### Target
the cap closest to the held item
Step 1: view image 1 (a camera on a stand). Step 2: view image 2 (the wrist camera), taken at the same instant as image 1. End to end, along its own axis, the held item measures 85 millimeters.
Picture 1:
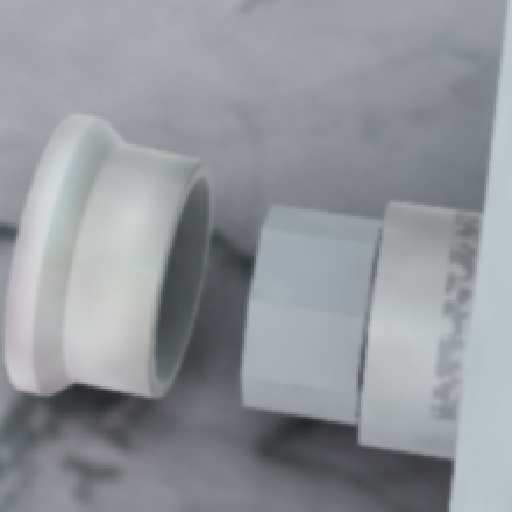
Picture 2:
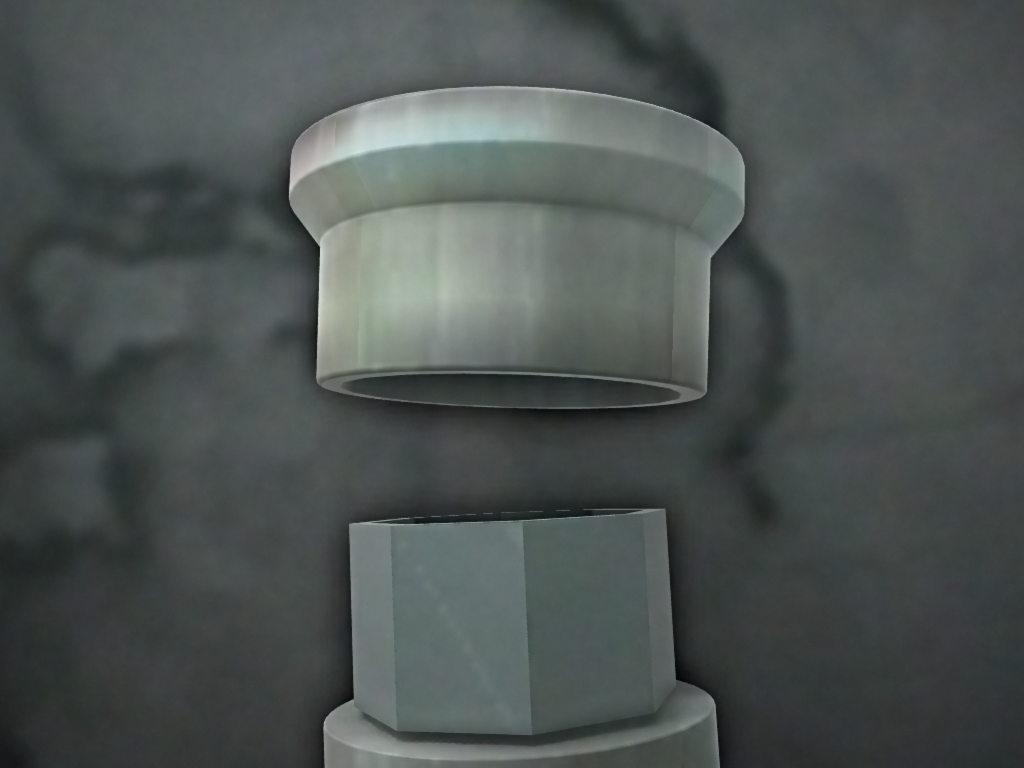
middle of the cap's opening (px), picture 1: (183, 279)
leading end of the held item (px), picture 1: (257, 304)
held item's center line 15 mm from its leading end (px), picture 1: (383, 323)
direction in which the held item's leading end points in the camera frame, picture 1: [-0.97, -0.12, 0.20]
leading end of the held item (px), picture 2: (509, 515)
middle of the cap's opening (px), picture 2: (511, 393)
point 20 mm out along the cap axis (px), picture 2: (504, 665)
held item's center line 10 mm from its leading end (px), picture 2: (515, 650)
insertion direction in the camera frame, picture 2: [0.03, -0.99, 0.10]
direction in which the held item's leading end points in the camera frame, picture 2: [-0.05, -0.99, 0.11]
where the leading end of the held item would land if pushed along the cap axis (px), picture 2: (512, 395)
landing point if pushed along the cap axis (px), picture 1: (183, 288)

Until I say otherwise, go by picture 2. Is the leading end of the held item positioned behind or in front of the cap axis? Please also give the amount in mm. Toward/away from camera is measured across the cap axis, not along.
1.6 mm behind

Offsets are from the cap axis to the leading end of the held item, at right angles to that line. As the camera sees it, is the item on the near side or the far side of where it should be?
the far side

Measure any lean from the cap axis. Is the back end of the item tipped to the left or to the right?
right

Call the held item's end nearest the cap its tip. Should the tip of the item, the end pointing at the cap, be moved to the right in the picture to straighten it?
Yes
